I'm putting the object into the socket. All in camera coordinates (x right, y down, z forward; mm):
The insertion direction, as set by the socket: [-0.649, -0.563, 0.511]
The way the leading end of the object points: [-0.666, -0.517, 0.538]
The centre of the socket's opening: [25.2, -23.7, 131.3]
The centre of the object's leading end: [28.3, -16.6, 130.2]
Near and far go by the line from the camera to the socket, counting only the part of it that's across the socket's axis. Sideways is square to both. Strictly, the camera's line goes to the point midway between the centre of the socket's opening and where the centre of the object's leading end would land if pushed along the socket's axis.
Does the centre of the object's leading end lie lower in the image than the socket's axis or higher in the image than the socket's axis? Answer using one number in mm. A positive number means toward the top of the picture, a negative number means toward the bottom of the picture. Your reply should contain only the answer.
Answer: -3.9
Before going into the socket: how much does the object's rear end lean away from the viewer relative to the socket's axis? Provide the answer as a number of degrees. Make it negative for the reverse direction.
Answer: -1
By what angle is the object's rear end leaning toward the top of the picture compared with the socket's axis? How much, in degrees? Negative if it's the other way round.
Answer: 3
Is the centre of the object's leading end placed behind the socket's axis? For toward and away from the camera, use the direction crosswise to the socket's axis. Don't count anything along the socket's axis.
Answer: yes
